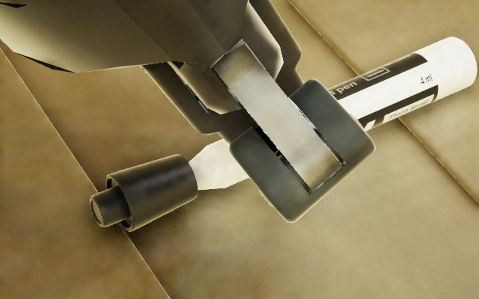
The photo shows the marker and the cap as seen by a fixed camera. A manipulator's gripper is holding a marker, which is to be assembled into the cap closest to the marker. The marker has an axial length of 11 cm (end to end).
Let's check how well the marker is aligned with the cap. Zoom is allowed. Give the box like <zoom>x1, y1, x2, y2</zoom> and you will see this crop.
<zoom>140, 130, 240, 230</zoom>
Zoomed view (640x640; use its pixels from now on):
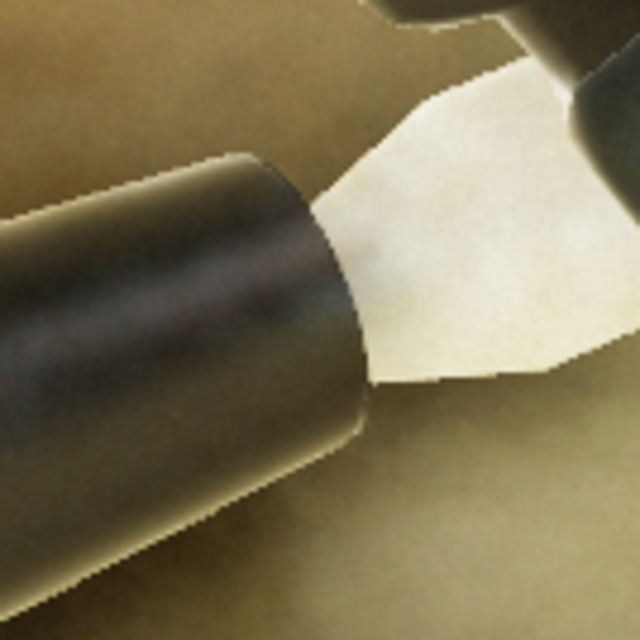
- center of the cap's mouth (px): (288, 298)
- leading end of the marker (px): (314, 308)
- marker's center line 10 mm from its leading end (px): (489, 233)
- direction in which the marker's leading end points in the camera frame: [-0.84, 0.36, -0.41]
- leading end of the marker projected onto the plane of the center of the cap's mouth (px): (284, 321)

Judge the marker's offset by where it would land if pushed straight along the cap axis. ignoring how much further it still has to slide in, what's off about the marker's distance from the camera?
it's too far

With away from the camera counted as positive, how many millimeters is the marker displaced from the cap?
2 mm
